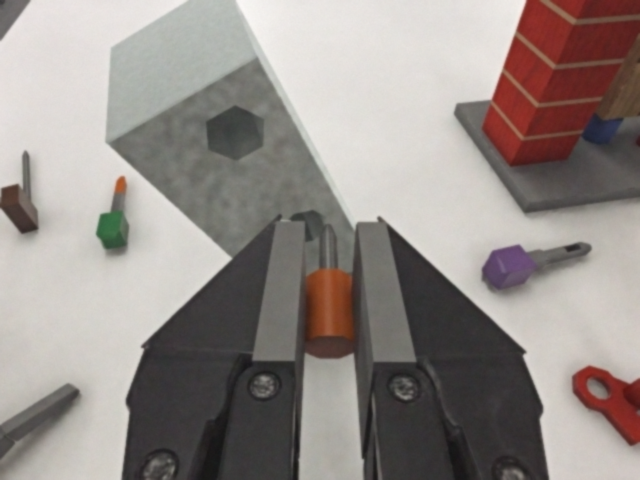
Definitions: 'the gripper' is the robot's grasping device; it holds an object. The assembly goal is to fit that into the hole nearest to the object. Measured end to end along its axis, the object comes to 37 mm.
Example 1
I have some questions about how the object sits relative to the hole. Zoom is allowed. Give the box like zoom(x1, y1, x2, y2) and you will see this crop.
zoom(210, 130, 490, 410)
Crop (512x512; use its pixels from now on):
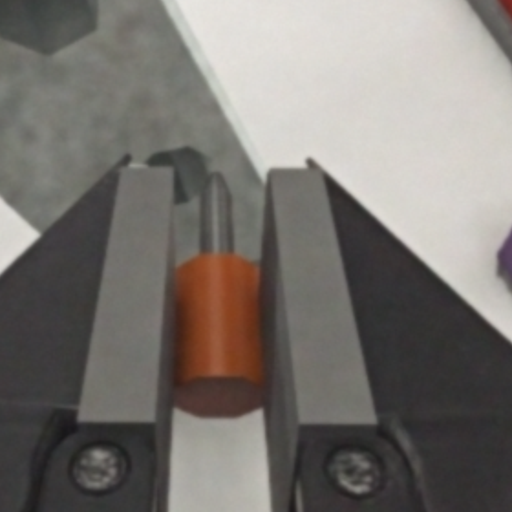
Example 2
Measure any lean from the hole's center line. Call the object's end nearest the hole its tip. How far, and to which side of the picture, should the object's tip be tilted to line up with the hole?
17° to the left
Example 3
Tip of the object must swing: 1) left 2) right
1
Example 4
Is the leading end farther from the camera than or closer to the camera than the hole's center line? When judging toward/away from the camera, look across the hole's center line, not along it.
Closer
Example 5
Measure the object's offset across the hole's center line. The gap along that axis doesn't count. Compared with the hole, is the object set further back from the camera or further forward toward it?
Further forward
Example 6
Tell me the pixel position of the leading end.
(215, 174)
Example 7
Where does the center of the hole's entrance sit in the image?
(172, 179)
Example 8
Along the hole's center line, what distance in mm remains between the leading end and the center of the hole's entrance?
4.2 mm
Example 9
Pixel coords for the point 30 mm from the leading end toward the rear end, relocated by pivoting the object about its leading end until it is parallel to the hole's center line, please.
(284, 337)
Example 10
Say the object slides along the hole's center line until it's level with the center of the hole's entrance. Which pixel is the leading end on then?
(207, 155)
